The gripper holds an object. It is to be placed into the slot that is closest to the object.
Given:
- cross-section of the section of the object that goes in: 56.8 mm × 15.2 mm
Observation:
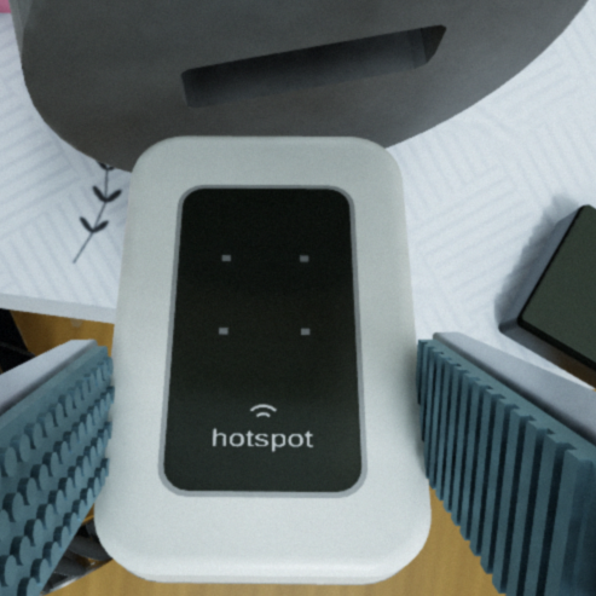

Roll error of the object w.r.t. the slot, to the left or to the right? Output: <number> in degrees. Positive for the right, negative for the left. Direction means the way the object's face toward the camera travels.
0

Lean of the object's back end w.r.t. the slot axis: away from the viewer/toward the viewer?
Toward

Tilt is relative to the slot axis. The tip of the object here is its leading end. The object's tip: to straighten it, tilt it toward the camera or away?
Toward, by 24°.
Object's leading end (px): (267,156)
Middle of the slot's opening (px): (310,68)
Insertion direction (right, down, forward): [-0.19, -0.98, -0.02]
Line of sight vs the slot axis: 62°
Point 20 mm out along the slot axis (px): (327,159)
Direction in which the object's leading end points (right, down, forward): [0.01, -0.93, 0.36]
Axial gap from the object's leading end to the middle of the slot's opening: 16.3 mm
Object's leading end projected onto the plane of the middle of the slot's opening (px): (253,83)
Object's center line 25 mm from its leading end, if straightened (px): (288,267)
